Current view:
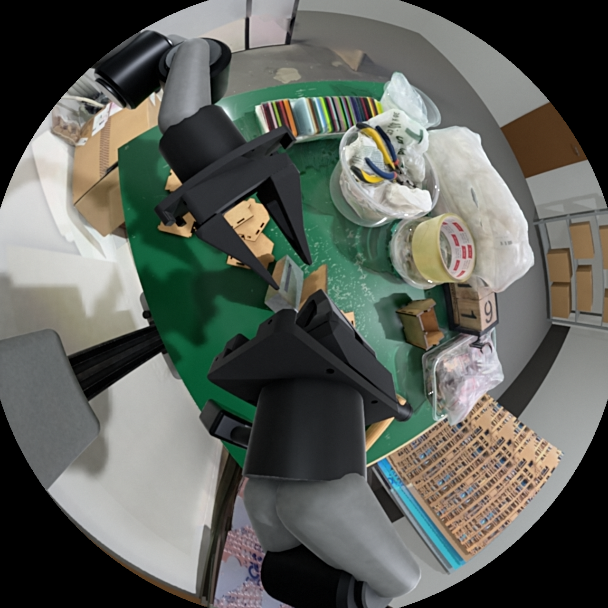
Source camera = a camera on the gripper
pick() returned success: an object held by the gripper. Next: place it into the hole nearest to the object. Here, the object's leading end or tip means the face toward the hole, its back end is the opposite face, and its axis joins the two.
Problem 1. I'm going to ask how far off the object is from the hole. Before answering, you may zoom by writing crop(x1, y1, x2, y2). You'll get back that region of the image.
crop(250, 250, 410, 410)
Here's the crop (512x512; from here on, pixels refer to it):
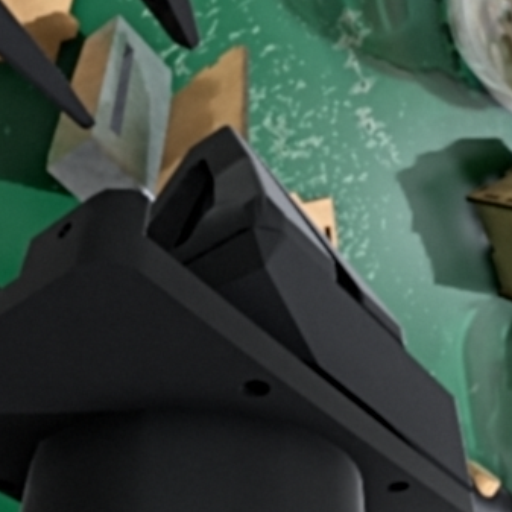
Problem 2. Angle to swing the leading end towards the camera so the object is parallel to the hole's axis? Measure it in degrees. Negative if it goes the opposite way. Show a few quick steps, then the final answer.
If it were straight, the object would be seen about 68° from end-on
It's seen about 62° from end-on
Its back end leans 68 - 62 = 6° nearer to the camera, so its leading end points further from the camera
Final answer: 6
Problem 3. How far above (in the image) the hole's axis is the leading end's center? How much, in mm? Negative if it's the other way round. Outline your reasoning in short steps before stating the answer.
Leading end at [166, 147], hole at [123, 84]
Gap along the axis ≈ 6.5 mm
Pushed straight in, it lands at [150, 158]
Its miss has a component of 76.1 px toward the bottom of the picture
Scale that way ≈ 3.14 px/mm
Offset = 76.1 / 3.14 = 24.2 mm
Final answer: -24.2
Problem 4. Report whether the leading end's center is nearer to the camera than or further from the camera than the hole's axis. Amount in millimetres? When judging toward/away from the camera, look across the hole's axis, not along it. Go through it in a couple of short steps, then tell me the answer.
Leading end at [166, 147], hole at [123, 84]
Gap along the axis ≈ 6.5 mm
Pushed straight in, it lands at [150, 158]
Its miss has a component of 20.7 px nearer to the camera
Scale that way ≈ 1.21 px/mm
Offset = 20.7 / 1.21 = 17.1 mm
Final answer: 17.1 mm nearer
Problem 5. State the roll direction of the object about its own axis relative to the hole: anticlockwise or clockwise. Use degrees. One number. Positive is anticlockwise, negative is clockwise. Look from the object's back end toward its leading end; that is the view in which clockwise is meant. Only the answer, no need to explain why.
0
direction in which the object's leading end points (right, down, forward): [-0.73, 0.48, 0.49]
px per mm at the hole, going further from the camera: 1.1
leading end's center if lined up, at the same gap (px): [138, 73]
